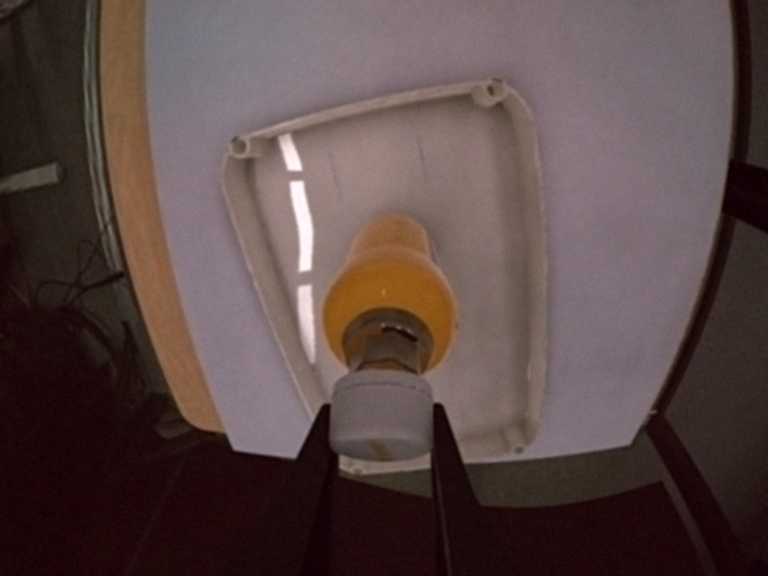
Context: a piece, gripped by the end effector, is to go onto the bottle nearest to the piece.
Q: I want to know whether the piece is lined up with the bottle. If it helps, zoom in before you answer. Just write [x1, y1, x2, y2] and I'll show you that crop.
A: [290, 260, 500, 470]
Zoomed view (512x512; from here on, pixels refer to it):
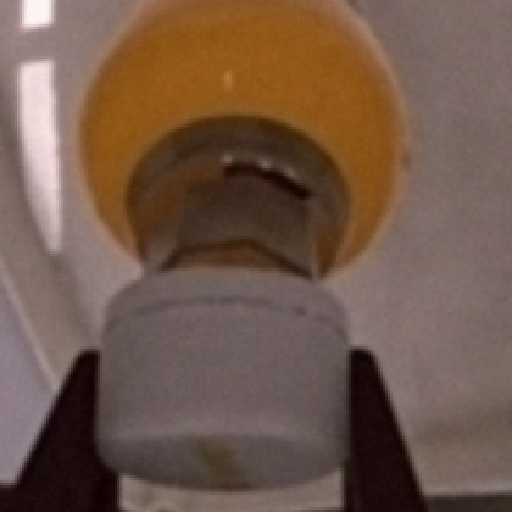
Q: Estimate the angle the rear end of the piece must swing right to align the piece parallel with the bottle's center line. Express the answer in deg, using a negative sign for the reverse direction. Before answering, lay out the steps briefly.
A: Leading end at [225, 322]
10 mm back along its center line: [224, 395]
If it were straight, that would be at [221, 377]
The difference has a component of 3.5 px right
At about 8.32 px/mm, that's 3.5 / 8.32 = 0.4 mm
Its rear end leans asin(0.4 / 10) = 2° that way, so its leading end points left
Answer: -2
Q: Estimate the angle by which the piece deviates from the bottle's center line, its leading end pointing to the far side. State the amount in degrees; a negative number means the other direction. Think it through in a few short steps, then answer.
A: If it were straight, the piece would be seen about 42° from end-on
It's seen about 65° from end-on
Its rear end leans 65 - 42 = 23° to the far side, so its leading end points to the near side
Answer: -23
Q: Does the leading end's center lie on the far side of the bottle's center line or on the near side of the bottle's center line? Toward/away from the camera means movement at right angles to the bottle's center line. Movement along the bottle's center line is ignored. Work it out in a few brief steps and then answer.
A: Leading end at [225, 322], bottle at [230, 310]
Gap along the axis ≈ 8.8 mm
Pushed straight on, it lands at [229, 279]
Its miss has a component of 31.2 px to the near side
Scale that way ≈ 5.5 px/mm
Offset = 31.2 / 5.5 = 5.7 mm
Answer: near side
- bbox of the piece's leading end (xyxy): [103, 265, 348, 366]
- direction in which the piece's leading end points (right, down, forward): [0.02, -0.75, 0.66]
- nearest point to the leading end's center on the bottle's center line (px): [227, 353]
